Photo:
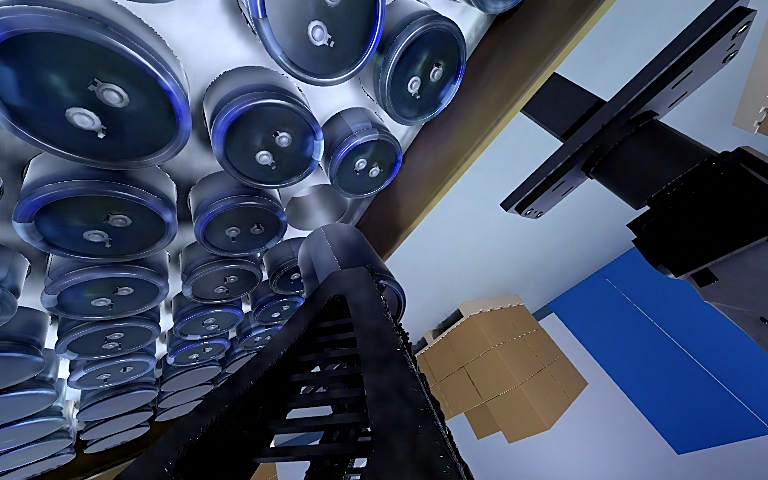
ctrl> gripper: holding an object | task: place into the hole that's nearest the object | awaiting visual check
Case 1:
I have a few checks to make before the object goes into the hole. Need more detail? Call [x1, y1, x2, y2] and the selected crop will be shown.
[260, 150, 400, 290]
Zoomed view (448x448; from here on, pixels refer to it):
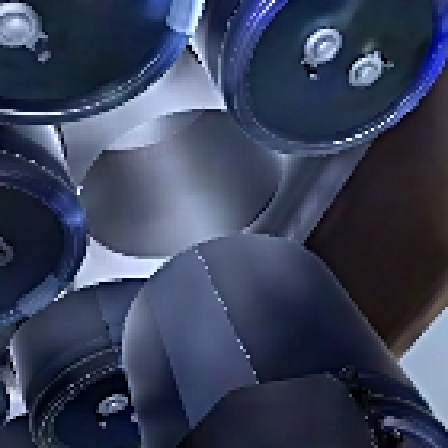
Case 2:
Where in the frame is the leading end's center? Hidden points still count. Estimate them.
(237, 332)
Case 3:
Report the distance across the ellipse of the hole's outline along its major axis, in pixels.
211 px
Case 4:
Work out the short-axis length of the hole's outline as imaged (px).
139 px
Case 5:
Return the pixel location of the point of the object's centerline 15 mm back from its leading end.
(259, 380)
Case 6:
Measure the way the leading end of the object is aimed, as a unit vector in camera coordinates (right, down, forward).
[-0.39, -0.46, 0.80]
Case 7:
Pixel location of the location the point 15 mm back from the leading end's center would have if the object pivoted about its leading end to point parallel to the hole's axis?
(270, 404)
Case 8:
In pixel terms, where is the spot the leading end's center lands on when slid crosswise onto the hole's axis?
(248, 327)
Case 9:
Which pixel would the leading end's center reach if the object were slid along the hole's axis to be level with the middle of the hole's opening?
(174, 194)
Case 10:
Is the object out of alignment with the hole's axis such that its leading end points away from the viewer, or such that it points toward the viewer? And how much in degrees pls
away, 25°
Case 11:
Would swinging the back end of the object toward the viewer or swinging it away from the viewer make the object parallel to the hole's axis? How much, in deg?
away, 25°
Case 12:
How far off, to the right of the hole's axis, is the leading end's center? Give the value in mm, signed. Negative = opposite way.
-2.1
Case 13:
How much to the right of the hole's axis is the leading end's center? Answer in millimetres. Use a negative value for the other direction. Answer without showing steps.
-2.1
